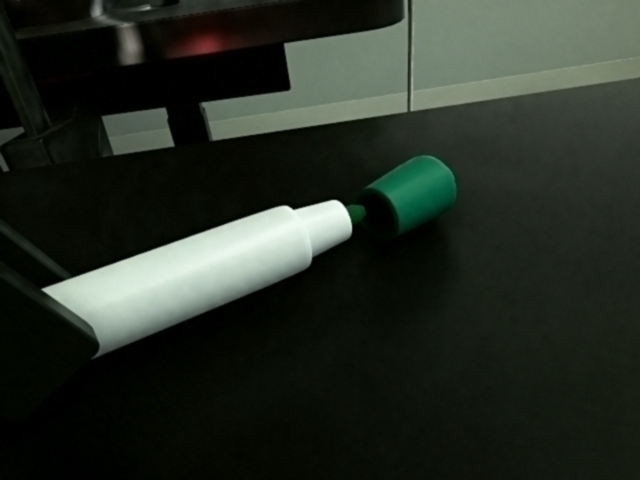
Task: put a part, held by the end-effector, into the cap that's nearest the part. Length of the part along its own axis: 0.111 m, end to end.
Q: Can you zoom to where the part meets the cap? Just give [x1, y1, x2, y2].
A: [230, 140, 430, 340]
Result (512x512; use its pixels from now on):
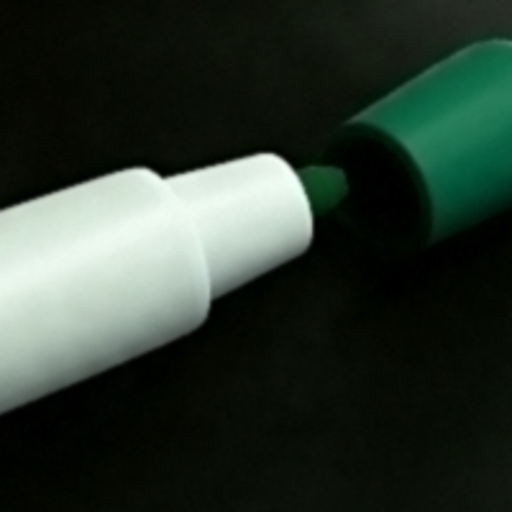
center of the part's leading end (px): (340, 181)
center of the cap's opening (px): (374, 192)
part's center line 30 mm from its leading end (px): (85, 279)
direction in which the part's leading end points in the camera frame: [0.86, -0.34, 0.39]
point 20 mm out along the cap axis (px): (230, 274)
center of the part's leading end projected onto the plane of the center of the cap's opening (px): (358, 171)

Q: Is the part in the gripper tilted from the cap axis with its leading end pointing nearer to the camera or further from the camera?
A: nearer

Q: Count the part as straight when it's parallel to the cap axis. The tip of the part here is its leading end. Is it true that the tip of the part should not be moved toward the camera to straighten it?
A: Yes

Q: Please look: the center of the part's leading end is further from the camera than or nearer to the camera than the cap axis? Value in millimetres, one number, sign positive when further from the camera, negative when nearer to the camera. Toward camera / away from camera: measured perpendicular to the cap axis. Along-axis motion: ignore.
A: 1

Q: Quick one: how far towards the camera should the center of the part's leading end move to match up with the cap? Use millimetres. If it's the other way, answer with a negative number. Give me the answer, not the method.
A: 1

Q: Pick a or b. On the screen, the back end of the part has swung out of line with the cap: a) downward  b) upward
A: b

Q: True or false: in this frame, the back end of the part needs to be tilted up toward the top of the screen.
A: False

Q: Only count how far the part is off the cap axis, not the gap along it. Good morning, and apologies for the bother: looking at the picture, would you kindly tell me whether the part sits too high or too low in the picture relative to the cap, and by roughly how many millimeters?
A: Too high, by 3 mm

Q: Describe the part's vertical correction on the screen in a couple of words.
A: Move it down
